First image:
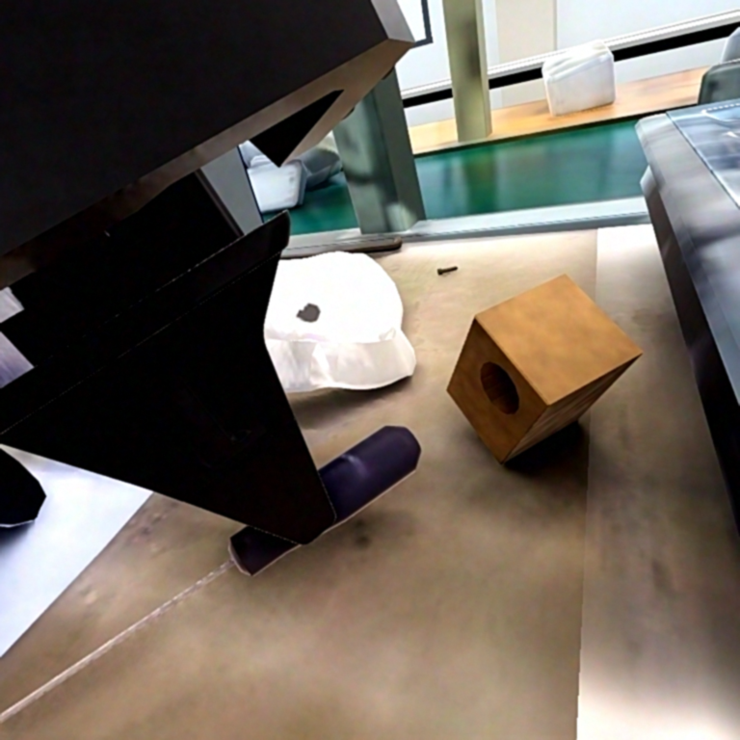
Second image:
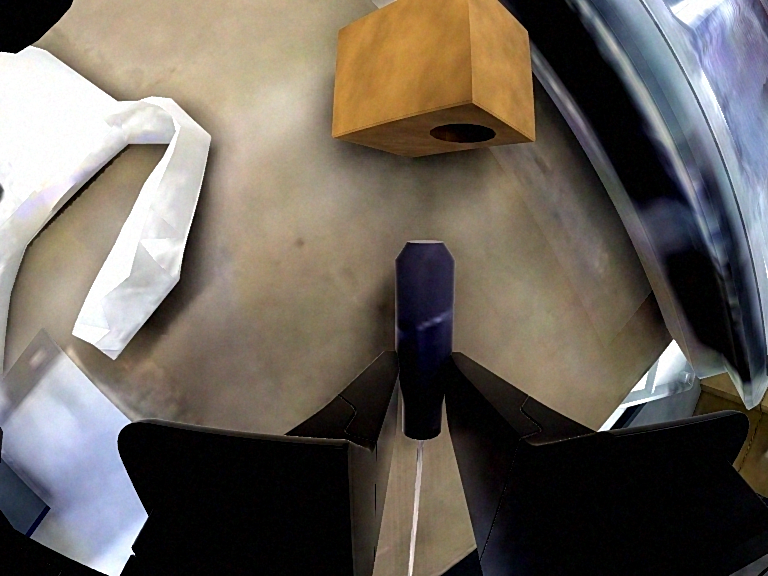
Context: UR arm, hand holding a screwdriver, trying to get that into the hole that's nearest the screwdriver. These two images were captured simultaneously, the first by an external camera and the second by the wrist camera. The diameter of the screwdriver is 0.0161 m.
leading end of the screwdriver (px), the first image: (411, 440)
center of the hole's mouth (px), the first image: (498, 388)
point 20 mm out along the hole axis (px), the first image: (442, 418)
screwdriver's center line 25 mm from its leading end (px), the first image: (340, 488)
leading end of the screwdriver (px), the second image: (425, 241)
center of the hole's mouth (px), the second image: (462, 133)
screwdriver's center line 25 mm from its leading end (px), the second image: (424, 333)
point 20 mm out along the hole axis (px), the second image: (462, 211)
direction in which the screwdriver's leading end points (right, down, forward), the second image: [-0.01, -0.98, -0.21]
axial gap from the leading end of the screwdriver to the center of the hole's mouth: 27.8 mm
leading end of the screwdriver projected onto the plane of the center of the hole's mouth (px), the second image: (427, 138)
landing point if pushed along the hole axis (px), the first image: (486, 400)
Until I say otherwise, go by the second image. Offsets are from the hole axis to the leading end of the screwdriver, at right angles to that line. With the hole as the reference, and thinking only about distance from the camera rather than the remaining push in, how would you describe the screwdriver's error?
Further from the camera than the target
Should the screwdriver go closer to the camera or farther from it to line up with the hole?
Closer
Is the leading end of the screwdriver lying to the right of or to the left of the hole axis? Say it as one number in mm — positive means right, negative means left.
-9.1
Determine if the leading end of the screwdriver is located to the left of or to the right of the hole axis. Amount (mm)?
left, 9.1 mm
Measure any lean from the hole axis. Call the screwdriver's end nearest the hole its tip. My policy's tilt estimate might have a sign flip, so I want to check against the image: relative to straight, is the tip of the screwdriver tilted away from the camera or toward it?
The tip is tilted toward the camera.
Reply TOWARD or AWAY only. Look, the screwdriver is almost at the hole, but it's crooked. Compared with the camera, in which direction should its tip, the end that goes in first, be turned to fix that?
AWAY
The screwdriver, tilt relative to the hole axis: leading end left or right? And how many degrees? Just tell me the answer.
left, 1°
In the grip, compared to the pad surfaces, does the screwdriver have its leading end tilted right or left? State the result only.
left
